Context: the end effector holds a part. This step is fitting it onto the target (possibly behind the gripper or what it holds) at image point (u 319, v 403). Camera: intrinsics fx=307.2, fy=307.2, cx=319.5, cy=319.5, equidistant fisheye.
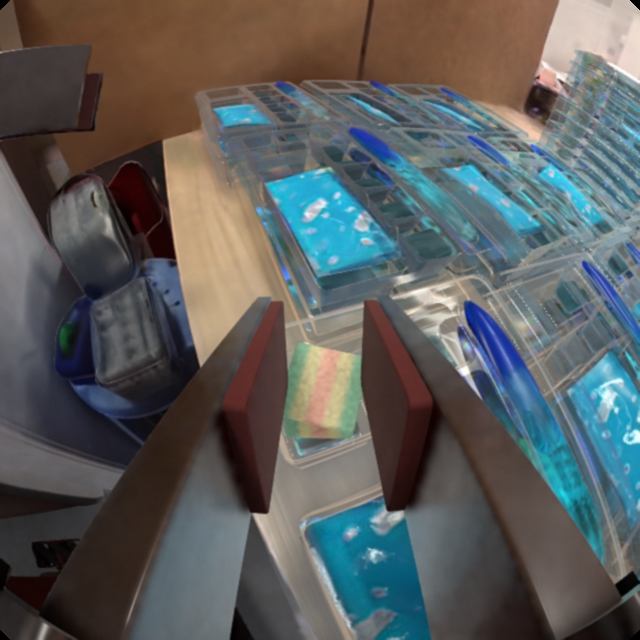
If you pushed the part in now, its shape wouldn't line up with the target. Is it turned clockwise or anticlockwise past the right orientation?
It's turned clockwise past it.
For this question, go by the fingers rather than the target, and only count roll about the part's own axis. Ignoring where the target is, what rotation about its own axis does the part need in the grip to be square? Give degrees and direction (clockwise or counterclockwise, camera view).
15° counterclockwise
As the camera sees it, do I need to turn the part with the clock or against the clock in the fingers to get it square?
against
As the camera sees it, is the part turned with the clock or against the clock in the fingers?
with
